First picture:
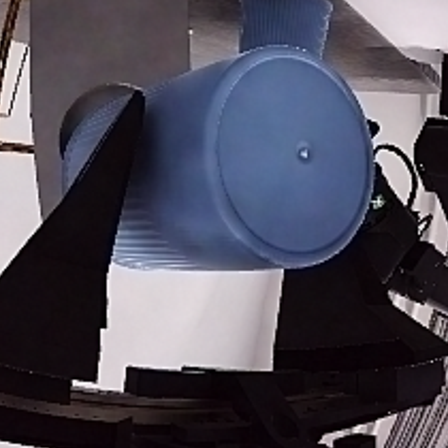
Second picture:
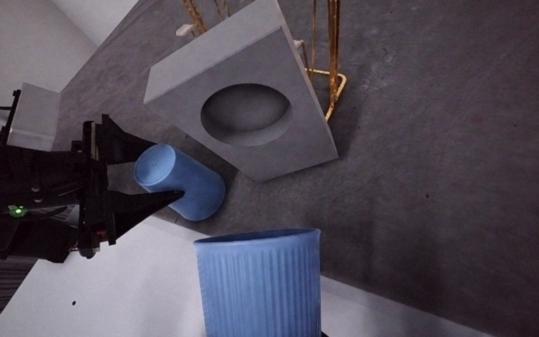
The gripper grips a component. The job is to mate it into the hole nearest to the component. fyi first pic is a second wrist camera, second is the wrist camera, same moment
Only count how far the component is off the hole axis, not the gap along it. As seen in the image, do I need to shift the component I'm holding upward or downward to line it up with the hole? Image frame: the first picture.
upward

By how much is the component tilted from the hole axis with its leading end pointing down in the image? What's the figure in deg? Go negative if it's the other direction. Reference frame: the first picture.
+14

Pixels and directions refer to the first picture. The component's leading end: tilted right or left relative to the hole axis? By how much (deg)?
Left, 7 degrees

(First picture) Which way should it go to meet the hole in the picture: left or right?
Right
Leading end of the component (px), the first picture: [149, 181]
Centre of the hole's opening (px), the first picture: [118, 142]
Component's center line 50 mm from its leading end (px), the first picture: [197, 172]
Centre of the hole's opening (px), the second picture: [248, 120]
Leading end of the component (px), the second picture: [257, 234]
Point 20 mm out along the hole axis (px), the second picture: [249, 137]
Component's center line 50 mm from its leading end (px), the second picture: [264, 315]
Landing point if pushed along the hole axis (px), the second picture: [247, 114]
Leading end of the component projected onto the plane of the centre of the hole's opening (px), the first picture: [113, 152]
